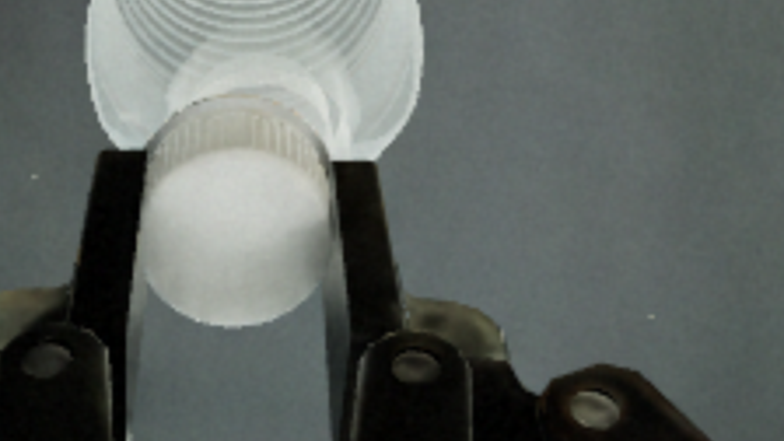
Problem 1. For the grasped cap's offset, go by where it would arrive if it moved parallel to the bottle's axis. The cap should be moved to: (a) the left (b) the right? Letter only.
b
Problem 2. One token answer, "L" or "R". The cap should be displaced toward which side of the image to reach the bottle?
R
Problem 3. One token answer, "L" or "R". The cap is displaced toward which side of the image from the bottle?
L
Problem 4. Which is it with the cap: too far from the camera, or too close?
Too close to the camera, 2 mm.
